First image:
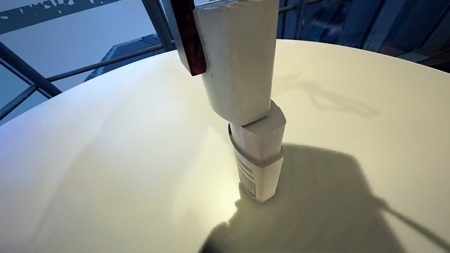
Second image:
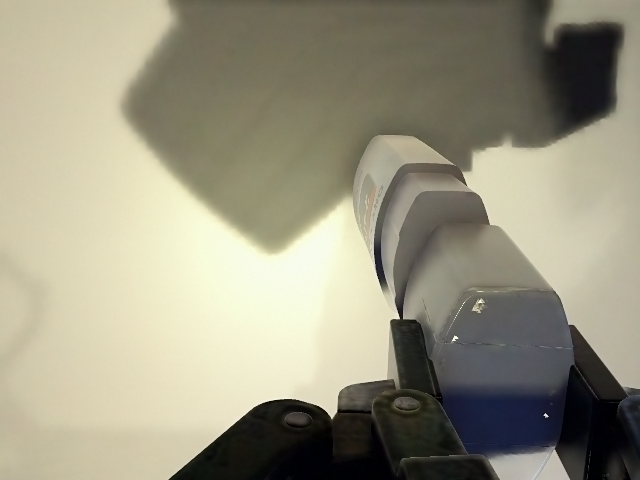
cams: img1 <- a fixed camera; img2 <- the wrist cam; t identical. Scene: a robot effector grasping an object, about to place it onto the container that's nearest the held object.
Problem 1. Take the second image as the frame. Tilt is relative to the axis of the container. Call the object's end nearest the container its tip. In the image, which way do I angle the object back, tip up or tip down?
Tip down

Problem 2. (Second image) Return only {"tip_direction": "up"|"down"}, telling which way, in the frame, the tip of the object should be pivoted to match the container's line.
{"tip_direction": "down"}

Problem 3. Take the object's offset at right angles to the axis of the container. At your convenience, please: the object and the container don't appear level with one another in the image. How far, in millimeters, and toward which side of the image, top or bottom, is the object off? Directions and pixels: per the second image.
Toward the bottom, 10.2 mm

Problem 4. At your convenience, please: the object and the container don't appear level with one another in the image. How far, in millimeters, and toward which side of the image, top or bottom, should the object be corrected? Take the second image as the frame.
Toward the top, 10.2 mm

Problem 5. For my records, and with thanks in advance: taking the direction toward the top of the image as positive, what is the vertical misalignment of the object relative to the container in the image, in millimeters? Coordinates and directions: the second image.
-10.2 mm

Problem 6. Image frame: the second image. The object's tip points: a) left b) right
b

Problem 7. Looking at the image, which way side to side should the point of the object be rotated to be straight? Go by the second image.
Left

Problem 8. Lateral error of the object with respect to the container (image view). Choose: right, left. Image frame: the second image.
Right

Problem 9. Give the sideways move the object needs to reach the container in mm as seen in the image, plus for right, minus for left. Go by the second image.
-4.7 mm

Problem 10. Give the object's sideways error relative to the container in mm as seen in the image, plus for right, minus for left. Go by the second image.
+4.7 mm
